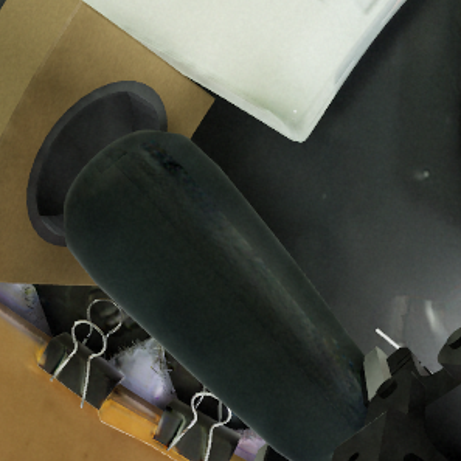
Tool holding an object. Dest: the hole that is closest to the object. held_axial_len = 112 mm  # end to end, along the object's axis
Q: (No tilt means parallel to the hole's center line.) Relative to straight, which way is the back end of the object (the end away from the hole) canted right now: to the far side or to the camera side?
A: Far side
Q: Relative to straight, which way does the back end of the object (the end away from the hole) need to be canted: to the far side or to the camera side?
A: Camera side
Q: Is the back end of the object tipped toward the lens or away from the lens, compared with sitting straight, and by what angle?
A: Away from the lens, 9°
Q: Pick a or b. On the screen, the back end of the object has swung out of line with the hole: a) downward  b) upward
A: a
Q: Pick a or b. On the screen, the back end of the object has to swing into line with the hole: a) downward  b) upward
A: b
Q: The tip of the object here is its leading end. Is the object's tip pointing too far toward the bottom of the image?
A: No
